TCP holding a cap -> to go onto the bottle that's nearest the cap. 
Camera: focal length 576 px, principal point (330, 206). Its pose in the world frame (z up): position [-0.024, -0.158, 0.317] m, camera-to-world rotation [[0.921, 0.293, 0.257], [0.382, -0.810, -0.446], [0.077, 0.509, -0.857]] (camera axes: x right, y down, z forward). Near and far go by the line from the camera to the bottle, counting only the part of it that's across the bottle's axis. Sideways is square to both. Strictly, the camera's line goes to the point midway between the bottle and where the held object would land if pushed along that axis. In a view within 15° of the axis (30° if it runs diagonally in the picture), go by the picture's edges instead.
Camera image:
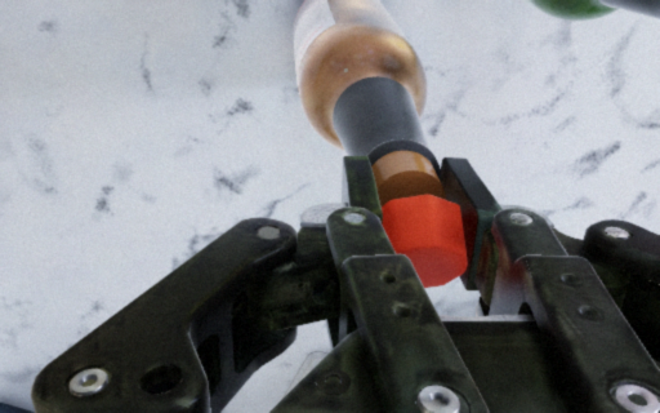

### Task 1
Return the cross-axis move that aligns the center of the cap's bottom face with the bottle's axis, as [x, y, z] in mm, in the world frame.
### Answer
[-0.2, 0.4, 0.0]

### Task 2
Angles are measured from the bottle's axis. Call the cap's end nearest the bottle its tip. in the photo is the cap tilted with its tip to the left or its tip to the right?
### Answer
right

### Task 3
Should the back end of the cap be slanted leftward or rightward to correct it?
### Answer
It should be slanted rightward.

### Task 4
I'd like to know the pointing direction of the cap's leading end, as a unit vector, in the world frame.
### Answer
[-0.13, 0.41, -0.90]

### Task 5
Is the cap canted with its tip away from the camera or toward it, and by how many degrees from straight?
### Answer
Tip toward the camera, 23°

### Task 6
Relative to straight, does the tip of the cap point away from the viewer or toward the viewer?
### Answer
toward

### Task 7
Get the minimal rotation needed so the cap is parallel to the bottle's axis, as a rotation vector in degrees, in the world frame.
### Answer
[-25, -8, 0]

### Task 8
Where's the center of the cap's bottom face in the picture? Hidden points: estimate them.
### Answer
(415, 221)

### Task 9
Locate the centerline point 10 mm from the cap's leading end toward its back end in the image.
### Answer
(419, 254)

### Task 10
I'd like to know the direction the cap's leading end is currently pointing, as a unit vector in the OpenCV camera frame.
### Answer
[-0.03, -0.83, 0.55]

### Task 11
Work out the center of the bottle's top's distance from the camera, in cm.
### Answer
15.8 cm

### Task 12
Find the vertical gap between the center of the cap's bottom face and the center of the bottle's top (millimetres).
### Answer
8.2

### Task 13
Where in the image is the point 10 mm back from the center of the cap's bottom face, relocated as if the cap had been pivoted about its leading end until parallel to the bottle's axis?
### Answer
(423, 242)

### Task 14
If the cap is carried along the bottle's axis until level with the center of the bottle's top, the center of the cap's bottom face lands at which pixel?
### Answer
(408, 204)
